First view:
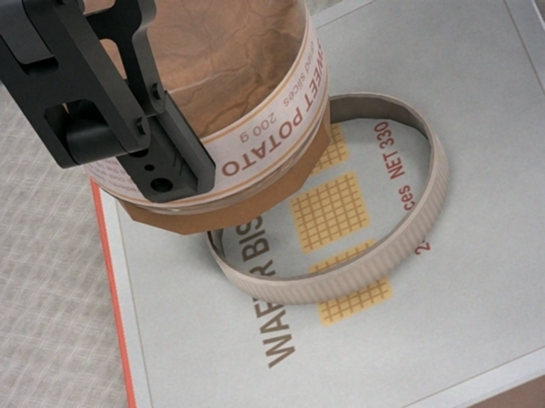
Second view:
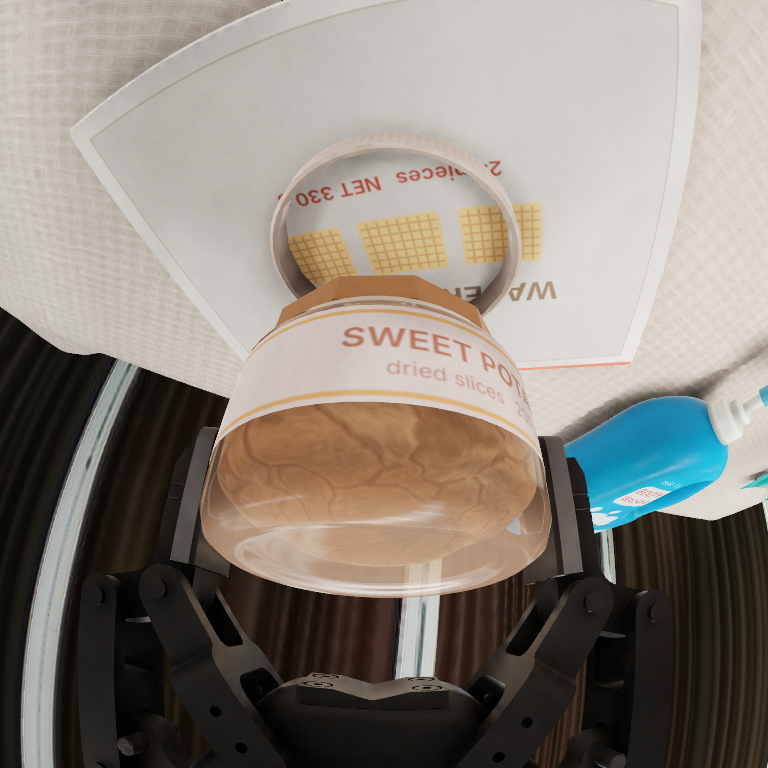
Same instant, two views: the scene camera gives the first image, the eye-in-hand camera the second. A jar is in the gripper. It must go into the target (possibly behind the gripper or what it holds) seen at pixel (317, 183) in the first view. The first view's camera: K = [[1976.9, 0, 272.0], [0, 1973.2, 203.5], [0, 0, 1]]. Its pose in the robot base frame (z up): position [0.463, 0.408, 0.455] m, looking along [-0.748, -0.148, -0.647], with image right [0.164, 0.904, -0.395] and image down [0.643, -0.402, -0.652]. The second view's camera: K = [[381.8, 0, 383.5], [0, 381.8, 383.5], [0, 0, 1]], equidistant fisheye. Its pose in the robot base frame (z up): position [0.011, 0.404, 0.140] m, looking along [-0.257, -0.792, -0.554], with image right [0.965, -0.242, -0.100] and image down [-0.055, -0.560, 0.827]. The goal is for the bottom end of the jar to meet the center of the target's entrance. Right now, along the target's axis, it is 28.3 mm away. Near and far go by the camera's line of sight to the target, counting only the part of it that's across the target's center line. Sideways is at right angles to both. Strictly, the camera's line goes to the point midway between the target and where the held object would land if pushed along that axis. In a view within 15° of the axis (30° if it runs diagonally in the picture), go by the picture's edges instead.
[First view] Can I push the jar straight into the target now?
No. Swing the jar's tail end 5 degrees to the left and 7 degrees away from the viewer, pivoting on its leading end. Shift the jar 0.0204 m to the right and 0.0103 m toward the viewer. Then guide it straight in.
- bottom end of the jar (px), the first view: x=217, y=140
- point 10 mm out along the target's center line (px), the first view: x=305, y=163
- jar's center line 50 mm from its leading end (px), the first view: x=168, y=32
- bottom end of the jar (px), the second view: x=381, y=373
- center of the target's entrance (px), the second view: x=393, y=262
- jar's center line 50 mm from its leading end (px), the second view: x=375, y=522
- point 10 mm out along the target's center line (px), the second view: x=390, y=281
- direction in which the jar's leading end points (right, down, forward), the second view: [0.03, -0.75, 0.66]
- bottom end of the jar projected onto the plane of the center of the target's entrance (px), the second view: x=389, y=310
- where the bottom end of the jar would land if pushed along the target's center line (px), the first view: x=253, y=198
